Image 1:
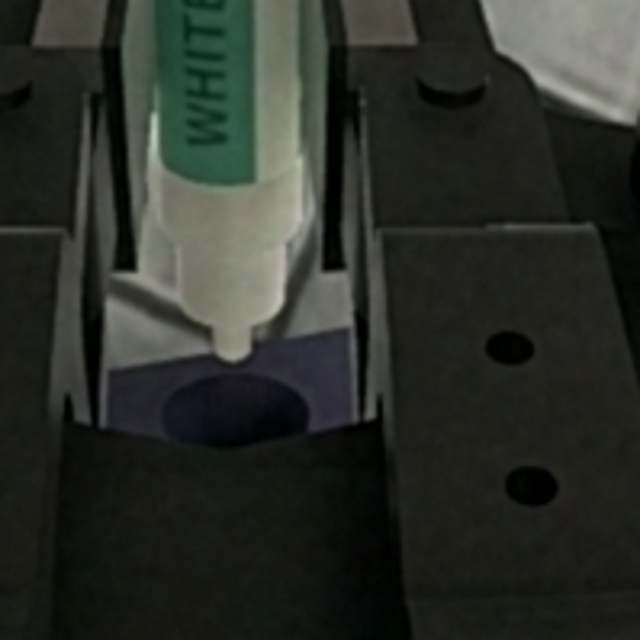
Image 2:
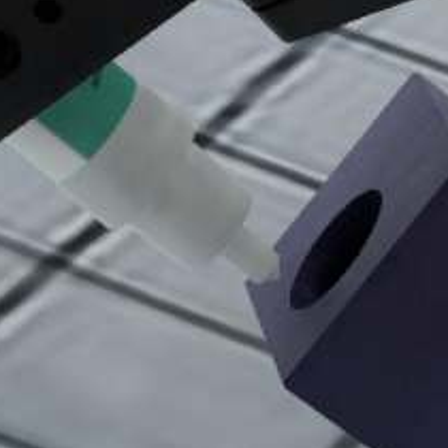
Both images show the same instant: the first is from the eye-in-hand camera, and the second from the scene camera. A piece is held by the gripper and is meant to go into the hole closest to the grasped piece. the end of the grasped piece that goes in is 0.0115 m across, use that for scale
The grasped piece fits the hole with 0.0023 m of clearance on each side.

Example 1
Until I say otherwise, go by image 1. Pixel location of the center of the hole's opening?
(235, 416)
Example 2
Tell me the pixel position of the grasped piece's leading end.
(232, 362)
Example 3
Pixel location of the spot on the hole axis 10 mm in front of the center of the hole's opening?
(234, 340)
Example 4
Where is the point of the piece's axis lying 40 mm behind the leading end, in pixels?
(226, 38)
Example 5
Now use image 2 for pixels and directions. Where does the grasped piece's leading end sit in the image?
(280, 279)
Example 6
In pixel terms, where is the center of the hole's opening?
(335, 249)
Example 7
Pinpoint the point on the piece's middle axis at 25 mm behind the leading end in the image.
(109, 143)
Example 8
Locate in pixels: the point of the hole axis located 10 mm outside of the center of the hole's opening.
(265, 198)
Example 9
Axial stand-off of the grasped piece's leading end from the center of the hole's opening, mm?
2.3 mm
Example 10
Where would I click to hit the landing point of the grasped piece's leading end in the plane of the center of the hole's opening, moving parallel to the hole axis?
(296, 290)
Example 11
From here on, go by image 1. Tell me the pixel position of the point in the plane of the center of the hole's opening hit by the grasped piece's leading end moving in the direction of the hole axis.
(233, 379)
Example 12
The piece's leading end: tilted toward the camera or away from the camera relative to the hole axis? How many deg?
Away, 3.0°
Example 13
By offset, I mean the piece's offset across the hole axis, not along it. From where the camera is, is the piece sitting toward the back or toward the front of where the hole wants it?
back
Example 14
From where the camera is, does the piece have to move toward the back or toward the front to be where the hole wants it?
front
